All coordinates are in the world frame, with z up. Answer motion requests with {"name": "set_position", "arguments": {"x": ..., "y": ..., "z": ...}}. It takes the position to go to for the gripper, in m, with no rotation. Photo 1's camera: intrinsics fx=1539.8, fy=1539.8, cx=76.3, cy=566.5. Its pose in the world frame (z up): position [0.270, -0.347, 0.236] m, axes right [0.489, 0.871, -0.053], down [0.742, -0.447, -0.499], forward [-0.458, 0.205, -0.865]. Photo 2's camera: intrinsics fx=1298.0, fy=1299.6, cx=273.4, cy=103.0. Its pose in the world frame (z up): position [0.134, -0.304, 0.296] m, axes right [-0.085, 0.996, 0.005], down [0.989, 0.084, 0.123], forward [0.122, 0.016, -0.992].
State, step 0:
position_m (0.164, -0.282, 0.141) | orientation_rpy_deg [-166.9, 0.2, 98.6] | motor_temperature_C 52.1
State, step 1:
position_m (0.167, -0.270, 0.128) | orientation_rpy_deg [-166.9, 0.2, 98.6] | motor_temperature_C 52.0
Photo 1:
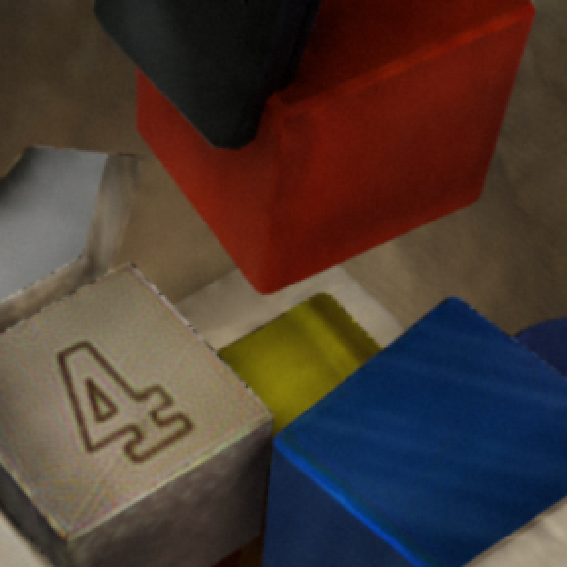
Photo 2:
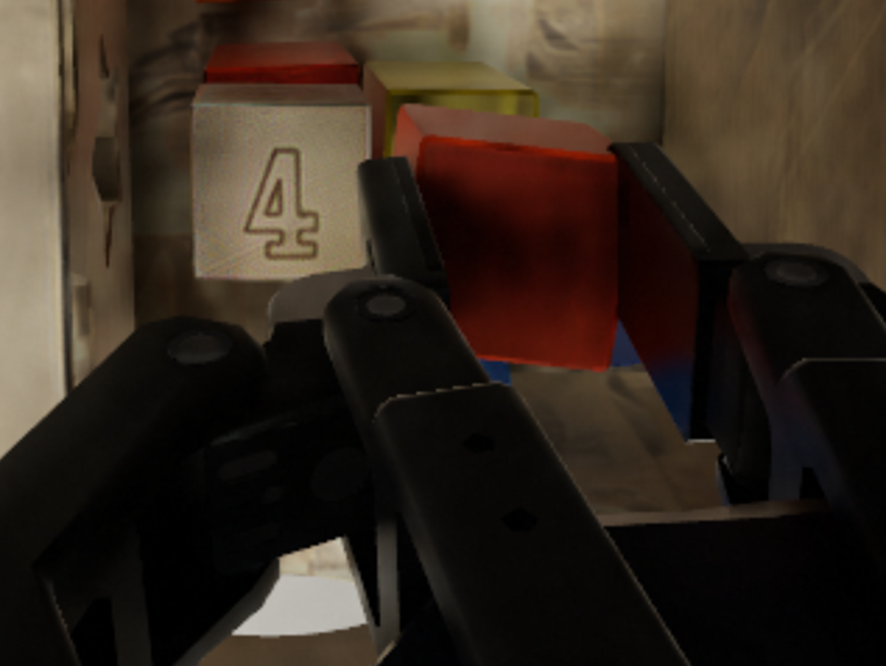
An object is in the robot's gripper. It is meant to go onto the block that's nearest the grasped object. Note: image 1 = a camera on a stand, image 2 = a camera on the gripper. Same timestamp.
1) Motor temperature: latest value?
52.0 C
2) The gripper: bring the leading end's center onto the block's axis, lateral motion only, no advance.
{"name": "set_position", "arguments": {"x": 0.168, "y": -0.266, "z": 0.128}}
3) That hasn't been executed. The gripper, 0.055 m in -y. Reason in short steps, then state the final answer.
Now at (0.167, -0.270, 0.128)
Move by (0.000, -0.055, 0.000)
x: 0.167 + 0.000 = 0.167
y: -0.270 - 0.055 = -0.325
z: 0.128 + 0.000 = 0.128
Answer: {"name": "set_position", "arguments": {"x": 0.167, "y": -0.325, "z": 0.128}}
